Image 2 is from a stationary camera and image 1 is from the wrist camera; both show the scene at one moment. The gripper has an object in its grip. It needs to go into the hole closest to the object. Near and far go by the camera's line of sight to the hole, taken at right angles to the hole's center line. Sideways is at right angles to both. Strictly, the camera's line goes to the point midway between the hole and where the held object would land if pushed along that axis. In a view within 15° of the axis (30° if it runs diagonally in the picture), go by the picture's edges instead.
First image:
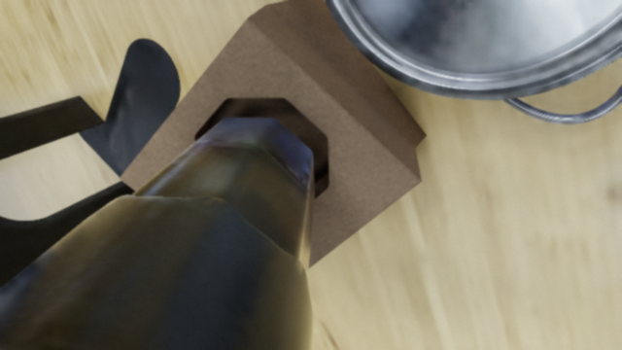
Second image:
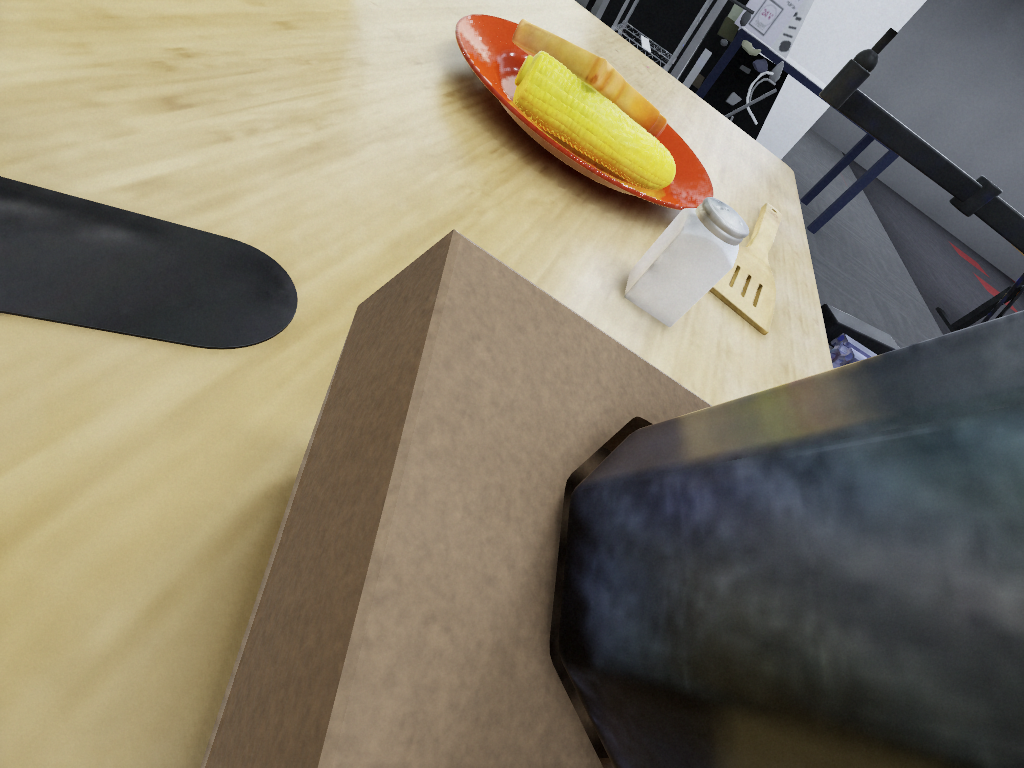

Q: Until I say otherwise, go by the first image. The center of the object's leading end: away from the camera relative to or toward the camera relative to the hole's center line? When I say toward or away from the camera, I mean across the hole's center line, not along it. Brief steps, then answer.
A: The first image: leading end at [256, 171], hole at [262, 161]
The second image: leading end at [663, 593], hole at [671, 590]
Let g be the gap along the axis, d the offset away from the first image's camera, and s the offset to the right in the first image
s ≈ -0.4 mm
In the first image it looks 5.0 mm out along the axis: 0.5 g + 0.86 d = 5.0
In the second image it looks -1.3 mm out along the axis: 0.85 g - 0.52 d + 0.1 s = -1.3
Solving: g = 1.5 mm, d = 4.9 mm
Answer: away
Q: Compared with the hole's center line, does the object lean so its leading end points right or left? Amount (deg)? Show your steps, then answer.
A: Leading end at [256, 171]
50 mm back along its center line: [221, 238]
If it were straight, that would be at [222, 241]
The difference has a component of 1.9 px left
At about 2.97 px/mm, that's 1.9 / 2.97 = 0.6 mm
Its back end leans asin(0.6 / 50) = 1° that way, so its leading end points right
Answer: right, 1 deg
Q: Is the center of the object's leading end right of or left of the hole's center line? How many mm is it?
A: left, 0.4 mm
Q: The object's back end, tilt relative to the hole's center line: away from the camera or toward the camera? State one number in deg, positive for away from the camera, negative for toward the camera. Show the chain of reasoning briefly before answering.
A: Leading end at [256, 171]
50 mm back along its center line: [221, 238]
If it were straight, that would be at [222, 241]
The difference has a component of 1.9 px toward the camera
At about 2.27 px/mm, that's 1.9 / 2.27 = 0.8 mm
Its back end leans asin(0.8 / 50) = 1° that way, so its leading end points away from the camera
Answer: -1
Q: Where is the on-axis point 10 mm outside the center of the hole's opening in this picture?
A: [257, 172]
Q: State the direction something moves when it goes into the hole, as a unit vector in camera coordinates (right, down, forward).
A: [0.12, -0.48, 0.87]
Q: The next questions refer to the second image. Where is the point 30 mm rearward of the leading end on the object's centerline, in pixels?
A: [877, 606]
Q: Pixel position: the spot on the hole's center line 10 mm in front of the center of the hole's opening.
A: [726, 594]
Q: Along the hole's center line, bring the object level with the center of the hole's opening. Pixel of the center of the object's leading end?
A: [655, 592]
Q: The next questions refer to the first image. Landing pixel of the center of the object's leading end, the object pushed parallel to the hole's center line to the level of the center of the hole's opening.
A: [257, 169]
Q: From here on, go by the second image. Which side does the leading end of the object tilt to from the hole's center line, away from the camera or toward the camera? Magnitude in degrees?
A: toward, 1 deg
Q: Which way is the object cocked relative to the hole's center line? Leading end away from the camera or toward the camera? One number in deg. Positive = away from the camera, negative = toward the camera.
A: -1
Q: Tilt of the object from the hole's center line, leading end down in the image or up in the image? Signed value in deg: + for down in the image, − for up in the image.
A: 1
